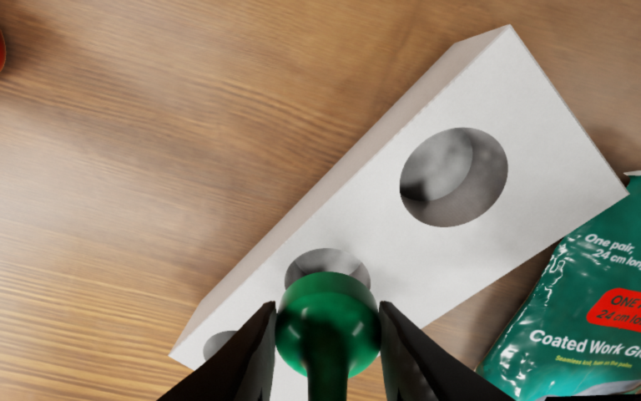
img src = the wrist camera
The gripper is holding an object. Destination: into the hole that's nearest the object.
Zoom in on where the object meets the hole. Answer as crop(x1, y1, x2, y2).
crop(180, 101, 480, 401)
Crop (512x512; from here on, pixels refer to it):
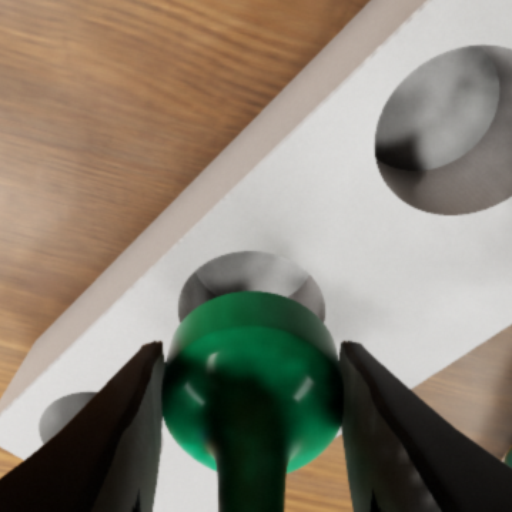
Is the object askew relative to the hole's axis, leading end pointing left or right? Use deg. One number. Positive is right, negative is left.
0
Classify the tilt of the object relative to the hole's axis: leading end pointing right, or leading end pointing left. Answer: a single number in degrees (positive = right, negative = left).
0
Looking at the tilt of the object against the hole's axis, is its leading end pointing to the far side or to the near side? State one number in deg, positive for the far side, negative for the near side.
+5
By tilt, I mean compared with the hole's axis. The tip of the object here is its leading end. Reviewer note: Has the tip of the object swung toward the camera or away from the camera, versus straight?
The tip has swung 5° away from the camera.
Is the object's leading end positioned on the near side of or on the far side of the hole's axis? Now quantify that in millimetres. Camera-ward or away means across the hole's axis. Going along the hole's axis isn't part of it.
2 mm to the near side
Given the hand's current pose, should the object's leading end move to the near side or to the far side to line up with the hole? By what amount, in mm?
2 mm to the far side
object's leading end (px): (252, 363)
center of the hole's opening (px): (251, 313)
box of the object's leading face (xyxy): [168, 290, 337, 429]
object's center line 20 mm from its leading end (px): (252, 435)
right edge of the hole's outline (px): (325, 315)
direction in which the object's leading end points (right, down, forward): [0.03, -0.31, 0.95]
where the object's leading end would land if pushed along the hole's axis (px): (253, 308)
